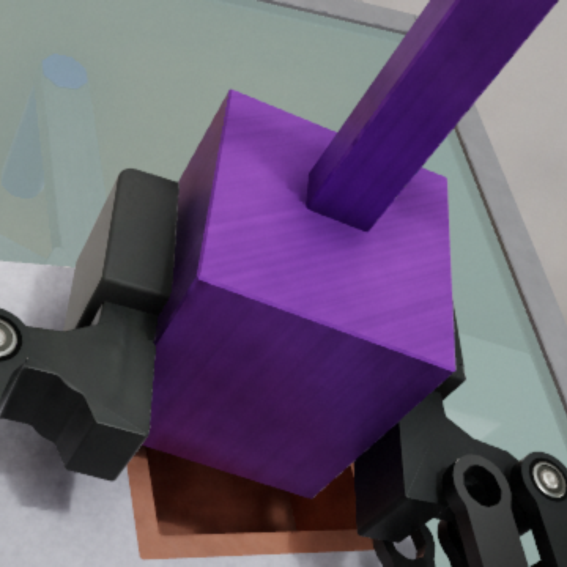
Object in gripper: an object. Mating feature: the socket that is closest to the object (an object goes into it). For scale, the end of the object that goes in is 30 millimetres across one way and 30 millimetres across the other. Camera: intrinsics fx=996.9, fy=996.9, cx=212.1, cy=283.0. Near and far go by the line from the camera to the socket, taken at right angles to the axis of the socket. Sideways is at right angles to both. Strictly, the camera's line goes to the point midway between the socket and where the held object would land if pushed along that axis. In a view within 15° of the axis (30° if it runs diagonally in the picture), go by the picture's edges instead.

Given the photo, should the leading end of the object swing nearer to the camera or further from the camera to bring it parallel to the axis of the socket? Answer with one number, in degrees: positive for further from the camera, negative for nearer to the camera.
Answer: 0
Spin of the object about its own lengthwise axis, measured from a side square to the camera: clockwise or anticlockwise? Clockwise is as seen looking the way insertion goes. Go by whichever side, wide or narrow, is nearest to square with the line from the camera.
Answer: anticlockwise
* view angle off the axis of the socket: 38°
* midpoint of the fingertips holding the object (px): [263, 277]
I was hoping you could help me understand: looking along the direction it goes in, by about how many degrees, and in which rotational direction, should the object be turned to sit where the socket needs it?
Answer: 19° counterclockwise
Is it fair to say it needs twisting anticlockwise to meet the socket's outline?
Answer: Yes
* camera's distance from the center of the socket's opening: 13.9 cm
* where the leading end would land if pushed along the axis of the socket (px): [212, 382]
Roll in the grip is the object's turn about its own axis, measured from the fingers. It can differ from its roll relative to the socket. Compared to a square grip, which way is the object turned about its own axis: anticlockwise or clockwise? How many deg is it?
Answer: clockwise, 5°
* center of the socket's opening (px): [245, 425]
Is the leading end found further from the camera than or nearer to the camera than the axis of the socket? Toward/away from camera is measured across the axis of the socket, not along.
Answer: further
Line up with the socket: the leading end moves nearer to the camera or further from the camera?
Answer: nearer
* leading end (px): [220, 371]
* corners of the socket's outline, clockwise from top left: [126, 324], [315, 336], [368, 529], [159, 535]
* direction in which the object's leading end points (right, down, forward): [-0.38, 0.56, 0.73]
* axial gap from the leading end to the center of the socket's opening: 3.1 mm
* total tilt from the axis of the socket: 1°
